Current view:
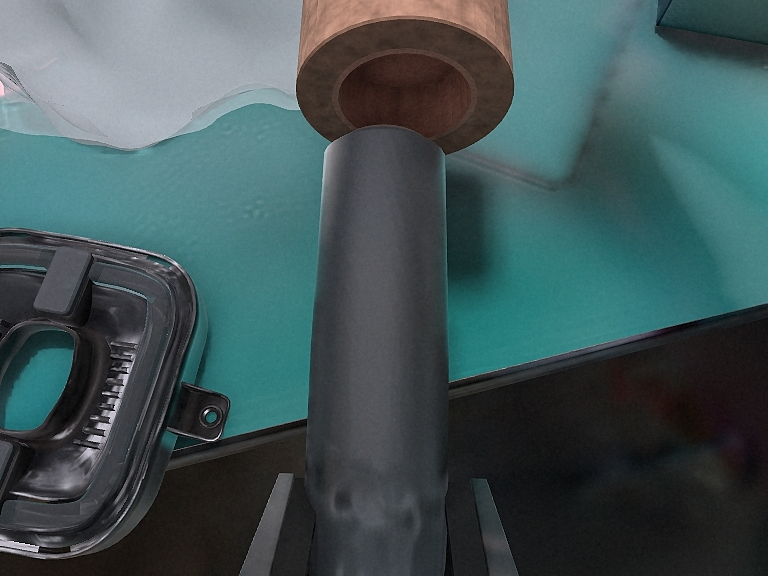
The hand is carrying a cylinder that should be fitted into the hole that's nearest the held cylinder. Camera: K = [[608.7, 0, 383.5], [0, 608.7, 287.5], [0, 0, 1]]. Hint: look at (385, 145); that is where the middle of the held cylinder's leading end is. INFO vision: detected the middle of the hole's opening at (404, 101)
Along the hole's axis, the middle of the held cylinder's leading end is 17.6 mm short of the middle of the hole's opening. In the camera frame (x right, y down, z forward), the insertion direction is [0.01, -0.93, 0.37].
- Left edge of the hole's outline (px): (338, 101)
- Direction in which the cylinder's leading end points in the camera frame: [0.03, -0.97, 0.24]
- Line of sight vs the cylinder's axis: 63 degrees
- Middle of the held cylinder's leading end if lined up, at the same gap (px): (404, 146)
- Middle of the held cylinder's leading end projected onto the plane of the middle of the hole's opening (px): (385, 99)
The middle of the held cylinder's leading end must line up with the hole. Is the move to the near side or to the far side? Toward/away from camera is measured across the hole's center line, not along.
Far side
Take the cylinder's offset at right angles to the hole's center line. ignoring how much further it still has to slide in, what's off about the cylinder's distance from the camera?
it's too close
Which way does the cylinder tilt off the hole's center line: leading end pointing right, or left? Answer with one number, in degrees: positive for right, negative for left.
1
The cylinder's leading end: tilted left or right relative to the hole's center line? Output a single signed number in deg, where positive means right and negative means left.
1
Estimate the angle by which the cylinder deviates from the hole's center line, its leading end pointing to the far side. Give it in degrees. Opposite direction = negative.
-8
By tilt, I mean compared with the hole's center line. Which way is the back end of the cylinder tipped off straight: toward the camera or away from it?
The back end is tipped away from the camera.
